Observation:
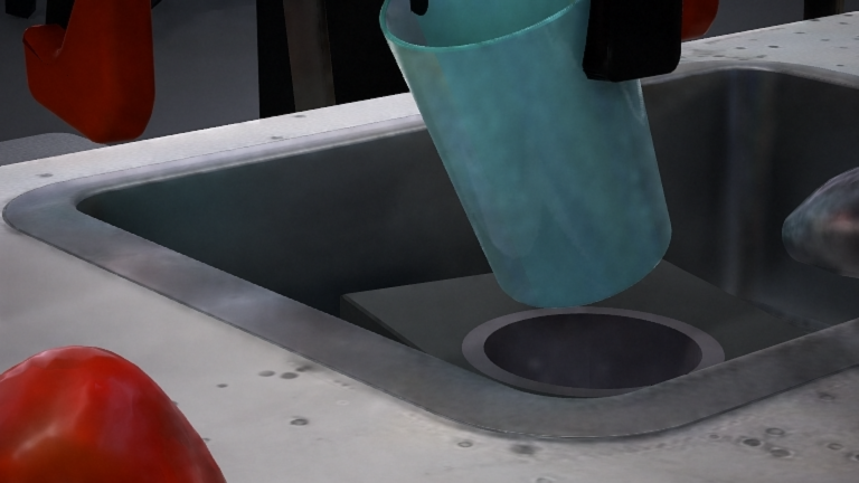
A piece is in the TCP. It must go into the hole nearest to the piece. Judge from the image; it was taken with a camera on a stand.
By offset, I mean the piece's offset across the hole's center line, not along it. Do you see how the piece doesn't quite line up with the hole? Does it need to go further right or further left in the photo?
It needs to go further right.
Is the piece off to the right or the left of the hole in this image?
The left
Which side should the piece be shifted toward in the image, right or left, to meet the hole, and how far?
Right, 2.4 mm
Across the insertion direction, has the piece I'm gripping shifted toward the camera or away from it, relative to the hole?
It has shifted away from the camera.
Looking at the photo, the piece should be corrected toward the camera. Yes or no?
Yes
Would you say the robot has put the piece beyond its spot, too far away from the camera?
Yes
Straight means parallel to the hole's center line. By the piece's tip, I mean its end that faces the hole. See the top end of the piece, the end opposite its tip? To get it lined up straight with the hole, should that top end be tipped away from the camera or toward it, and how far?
Away from the camera, 18 degrees.
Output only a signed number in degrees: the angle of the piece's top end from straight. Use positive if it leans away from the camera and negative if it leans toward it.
-18
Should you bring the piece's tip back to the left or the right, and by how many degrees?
The left, 17°
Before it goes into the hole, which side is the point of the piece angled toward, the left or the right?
It's angled toward the right.
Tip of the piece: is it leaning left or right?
Right.
